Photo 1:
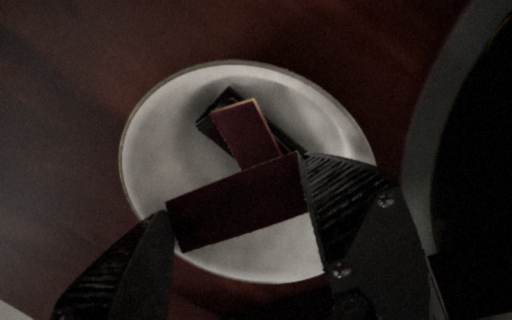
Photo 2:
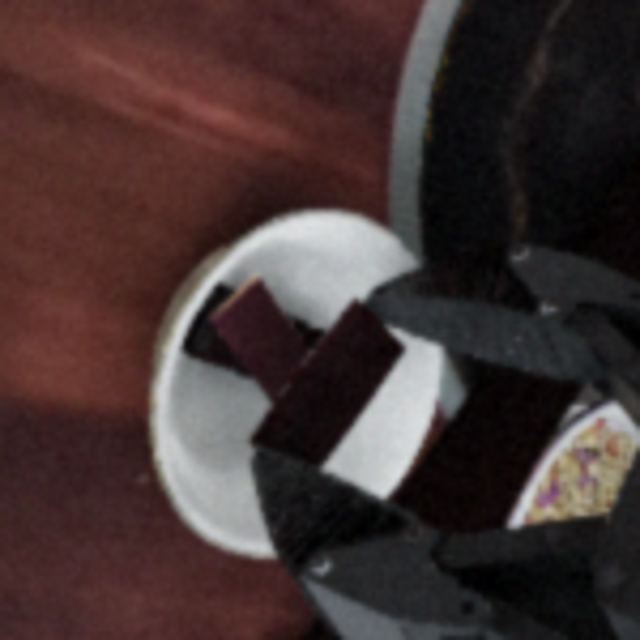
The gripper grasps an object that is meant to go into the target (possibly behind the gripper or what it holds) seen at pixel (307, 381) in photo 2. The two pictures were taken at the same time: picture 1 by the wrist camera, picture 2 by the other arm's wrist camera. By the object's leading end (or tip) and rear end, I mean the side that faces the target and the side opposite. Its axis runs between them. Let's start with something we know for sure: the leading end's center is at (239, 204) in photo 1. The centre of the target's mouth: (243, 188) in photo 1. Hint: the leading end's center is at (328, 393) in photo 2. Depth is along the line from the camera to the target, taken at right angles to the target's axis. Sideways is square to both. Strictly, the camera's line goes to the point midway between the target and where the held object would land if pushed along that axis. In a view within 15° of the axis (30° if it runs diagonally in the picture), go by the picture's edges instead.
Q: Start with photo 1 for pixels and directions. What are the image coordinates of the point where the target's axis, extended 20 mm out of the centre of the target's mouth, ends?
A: (232, 217)
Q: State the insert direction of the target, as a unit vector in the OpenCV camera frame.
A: [0.19, -0.52, 0.83]
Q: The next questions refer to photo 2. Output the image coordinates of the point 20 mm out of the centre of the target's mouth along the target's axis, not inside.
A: (342, 403)
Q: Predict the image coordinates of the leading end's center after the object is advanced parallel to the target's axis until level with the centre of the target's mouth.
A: (310, 381)
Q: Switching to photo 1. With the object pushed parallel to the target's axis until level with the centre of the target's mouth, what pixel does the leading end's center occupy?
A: (245, 189)
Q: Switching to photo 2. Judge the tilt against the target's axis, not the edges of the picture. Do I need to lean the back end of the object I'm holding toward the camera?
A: No.
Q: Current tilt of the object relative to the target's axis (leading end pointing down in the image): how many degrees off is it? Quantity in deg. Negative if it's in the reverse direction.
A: 18
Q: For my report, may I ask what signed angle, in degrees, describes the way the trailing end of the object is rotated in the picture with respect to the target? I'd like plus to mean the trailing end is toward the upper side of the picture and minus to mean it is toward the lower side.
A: +18°
